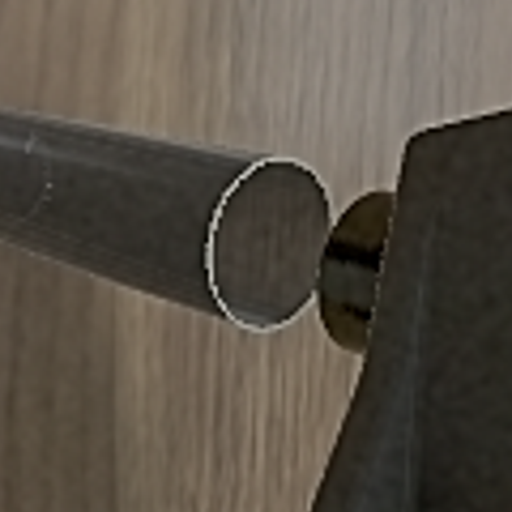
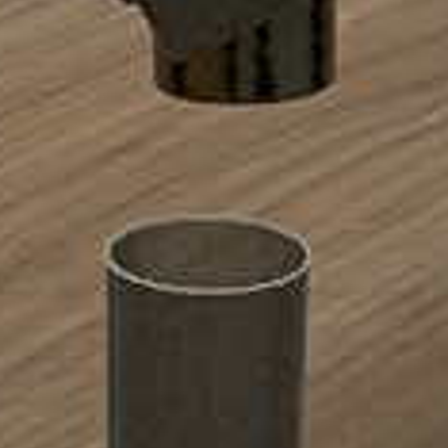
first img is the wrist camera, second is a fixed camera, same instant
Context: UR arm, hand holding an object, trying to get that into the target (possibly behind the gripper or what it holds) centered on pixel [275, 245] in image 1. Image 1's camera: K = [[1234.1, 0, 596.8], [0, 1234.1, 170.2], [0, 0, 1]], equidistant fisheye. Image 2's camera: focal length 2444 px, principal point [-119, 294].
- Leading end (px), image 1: [368, 271]
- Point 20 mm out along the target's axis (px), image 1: [418, 281]
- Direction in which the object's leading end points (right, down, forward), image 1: [-0.87, -0.15, 0.46]
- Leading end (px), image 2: [244, 83]
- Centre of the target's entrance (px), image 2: [207, 251]
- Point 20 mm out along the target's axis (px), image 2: [211, 41]
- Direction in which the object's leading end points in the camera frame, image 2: [0.06, 0.94, 0.34]
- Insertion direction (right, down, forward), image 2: [0.03, 0.92, 0.38]
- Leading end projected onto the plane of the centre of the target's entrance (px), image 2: [239, 264]
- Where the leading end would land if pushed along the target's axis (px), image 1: [247, 240]
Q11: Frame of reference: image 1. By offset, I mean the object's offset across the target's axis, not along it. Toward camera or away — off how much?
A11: 4.2 mm toward the camera.
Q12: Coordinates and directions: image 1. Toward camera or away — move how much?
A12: 4.2 mm away from the camera.
